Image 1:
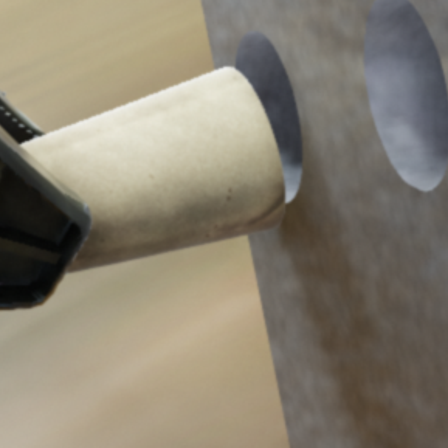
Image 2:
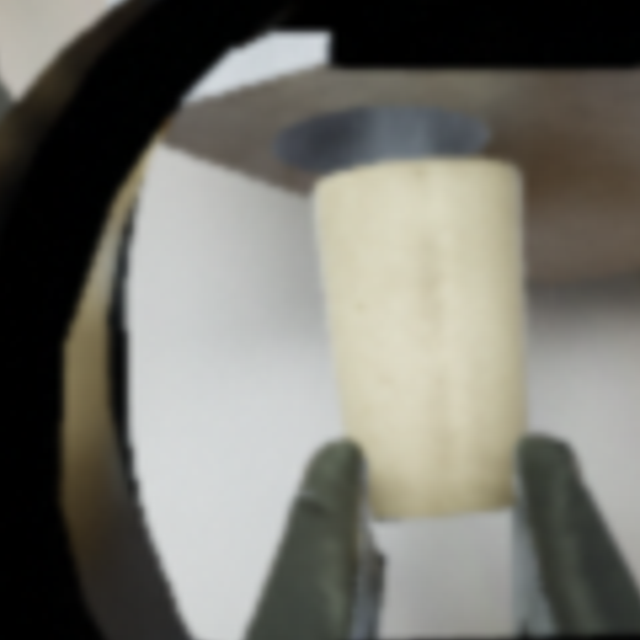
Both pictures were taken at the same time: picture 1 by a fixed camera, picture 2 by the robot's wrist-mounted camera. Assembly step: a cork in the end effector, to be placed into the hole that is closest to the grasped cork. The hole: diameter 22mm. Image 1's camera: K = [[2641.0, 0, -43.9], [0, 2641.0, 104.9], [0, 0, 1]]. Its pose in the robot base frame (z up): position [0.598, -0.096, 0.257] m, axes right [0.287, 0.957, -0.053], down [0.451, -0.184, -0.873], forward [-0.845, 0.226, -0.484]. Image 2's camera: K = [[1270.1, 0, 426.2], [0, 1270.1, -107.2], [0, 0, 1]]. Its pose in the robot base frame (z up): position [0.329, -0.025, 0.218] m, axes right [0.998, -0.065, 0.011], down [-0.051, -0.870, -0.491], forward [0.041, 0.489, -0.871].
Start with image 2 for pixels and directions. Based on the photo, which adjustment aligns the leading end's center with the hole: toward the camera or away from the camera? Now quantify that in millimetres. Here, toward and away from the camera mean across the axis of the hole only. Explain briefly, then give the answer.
Image 2: leading end at x=416, y=181, hole at x=380, y=143
Image 1: leading end at x=251, y=147, hole at x=267, y=116
Let g be the gap along the axis, d the offset away from image 2's camera, and s the offset to the right in image 2
s ≈ 3.4 mm
In image 2 it looks 3.9 mm out along the axis: 0.95 g + 0.31 d = 3.9
In image 1 it looks 3.3 mm across the axis (down is positive): 0.86 d + 0.51 s = 3.3
Solving: g = 3.5 mm, d = 1.8 mm
Answer: Toward, 1.8 mm
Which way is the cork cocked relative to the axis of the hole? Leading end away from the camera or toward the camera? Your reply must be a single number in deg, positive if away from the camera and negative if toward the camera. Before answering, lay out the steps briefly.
If it were straight, the cork would be seen about 73° from end-on
It's seen about 79° from end-on
Its tail end leans 79 - 73 = 6° away from the camera, so its leading end points toward the camera
Answer: -6
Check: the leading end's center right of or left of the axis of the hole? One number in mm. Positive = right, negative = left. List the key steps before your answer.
Leading end at x=416, y=181, hole at x=380, y=143
Gap along the axis ≈ 3.5 mm
Pushed straight in, it lands at x=414, y=147
Its miss has a component of 33.1 px right
Scale that way ≈ 9.8 px/mm
Offset = 33.1 / 9.8 = 3.4 mm
Answer: 3.4
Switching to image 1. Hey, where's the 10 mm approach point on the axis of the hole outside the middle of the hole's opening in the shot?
x=193, y=131
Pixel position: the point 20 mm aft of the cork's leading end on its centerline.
x=102, y=191
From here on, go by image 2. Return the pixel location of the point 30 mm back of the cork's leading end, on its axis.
x=441, y=508
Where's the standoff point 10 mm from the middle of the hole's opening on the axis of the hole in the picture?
x=385, y=242
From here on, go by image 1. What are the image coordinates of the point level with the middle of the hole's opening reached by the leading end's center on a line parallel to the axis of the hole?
x=277, y=141
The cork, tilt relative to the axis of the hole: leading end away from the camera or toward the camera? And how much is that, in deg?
Toward, 2°
